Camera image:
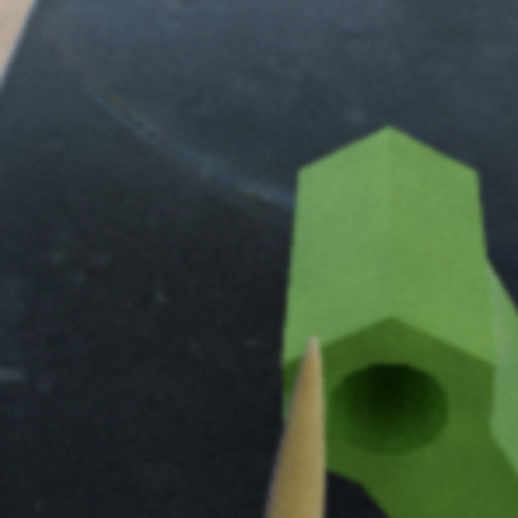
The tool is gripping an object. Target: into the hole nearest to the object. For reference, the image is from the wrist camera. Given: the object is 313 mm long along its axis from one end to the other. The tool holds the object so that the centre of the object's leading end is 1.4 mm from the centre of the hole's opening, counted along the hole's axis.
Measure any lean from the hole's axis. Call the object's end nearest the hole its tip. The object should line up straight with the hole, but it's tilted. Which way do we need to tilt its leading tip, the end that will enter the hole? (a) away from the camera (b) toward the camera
a

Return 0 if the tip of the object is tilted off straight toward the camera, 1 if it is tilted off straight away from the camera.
0

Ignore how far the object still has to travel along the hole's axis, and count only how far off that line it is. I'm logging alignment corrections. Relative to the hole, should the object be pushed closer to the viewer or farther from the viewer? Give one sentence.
It should be pushed farther from the viewer.

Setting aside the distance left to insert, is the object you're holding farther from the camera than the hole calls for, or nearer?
Nearer
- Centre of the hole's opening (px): [388, 410]
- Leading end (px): [313, 339]
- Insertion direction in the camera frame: [0.00, -0.60, 0.80]
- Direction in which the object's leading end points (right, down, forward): [0.03, -0.65, 0.76]
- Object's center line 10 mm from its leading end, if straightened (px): [308, 432]
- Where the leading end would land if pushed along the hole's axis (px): [314, 327]
